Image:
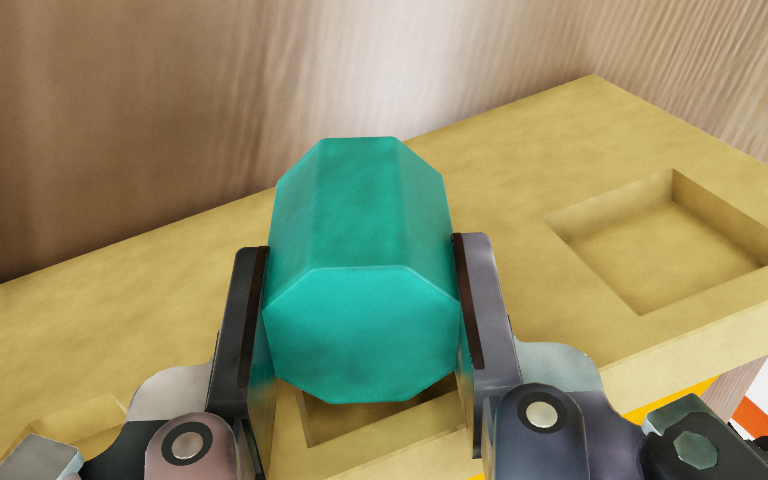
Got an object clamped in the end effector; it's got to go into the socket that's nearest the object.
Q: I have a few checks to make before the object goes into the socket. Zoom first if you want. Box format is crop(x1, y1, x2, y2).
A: crop(220, 40, 660, 480)
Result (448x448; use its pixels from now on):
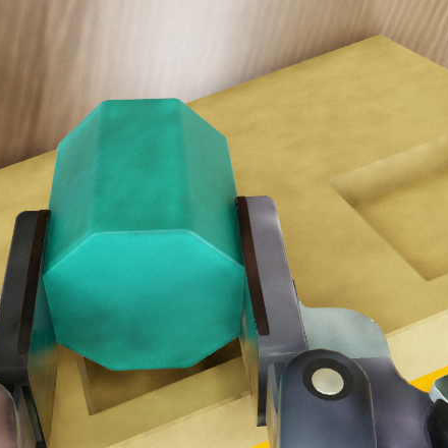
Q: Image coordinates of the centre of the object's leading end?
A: (149, 292)
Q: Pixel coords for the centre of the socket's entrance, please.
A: (155, 308)
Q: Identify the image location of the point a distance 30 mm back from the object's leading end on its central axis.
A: (144, 186)
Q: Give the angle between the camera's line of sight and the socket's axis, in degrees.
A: 47.6°
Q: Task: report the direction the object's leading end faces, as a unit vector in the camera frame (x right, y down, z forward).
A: [0.01, 0.76, 0.65]
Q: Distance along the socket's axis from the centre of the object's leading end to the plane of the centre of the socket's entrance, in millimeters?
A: 5 mm
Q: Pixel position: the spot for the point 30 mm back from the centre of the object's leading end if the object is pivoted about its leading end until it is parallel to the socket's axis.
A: (110, 182)
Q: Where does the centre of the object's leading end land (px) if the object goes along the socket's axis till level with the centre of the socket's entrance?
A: (154, 307)
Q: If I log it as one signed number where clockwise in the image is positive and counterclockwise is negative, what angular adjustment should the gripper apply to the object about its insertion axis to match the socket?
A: -14.7°
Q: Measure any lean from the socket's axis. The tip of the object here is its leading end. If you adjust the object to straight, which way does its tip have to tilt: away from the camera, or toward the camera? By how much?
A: Toward the camera, 8.4 degrees
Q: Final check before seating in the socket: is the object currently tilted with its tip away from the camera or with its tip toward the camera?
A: It is tilted with its tip 8.4° away from the camera.
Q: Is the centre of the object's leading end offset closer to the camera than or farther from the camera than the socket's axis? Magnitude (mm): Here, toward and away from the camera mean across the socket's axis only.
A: 0 mm
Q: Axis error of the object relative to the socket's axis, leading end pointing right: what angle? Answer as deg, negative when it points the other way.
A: -11.2
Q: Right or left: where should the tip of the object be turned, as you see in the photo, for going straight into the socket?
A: right
